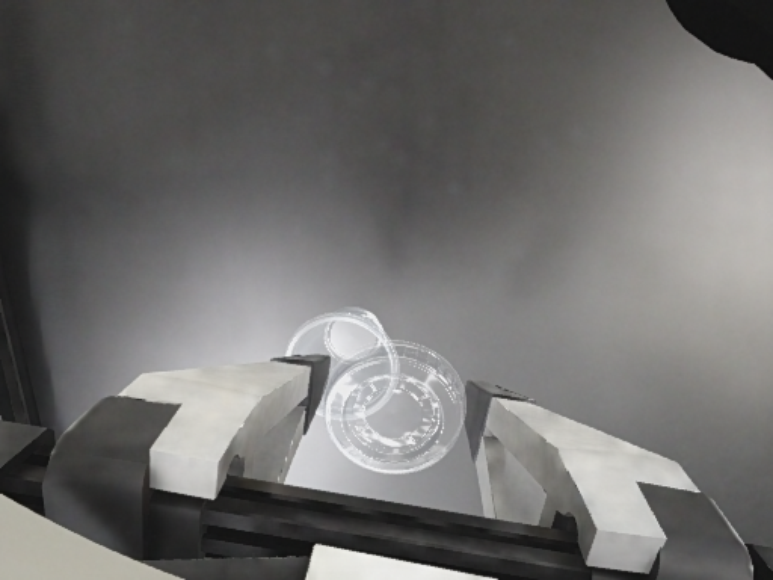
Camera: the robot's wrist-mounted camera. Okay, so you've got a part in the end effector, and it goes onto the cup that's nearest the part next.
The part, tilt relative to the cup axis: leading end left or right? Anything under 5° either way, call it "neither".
neither
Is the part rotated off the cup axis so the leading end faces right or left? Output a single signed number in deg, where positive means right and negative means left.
-2
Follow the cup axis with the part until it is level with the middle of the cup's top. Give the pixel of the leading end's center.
(396, 376)
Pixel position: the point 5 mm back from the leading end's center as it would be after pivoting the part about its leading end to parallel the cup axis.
(392, 413)
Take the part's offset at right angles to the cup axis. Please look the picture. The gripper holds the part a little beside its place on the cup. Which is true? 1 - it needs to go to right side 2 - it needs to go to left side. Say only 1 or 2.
2
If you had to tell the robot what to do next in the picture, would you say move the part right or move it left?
I'd say move it left.
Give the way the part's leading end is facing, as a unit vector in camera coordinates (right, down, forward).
[0.06, -0.34, 0.94]
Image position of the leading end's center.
(393, 405)
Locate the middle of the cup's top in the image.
(340, 369)
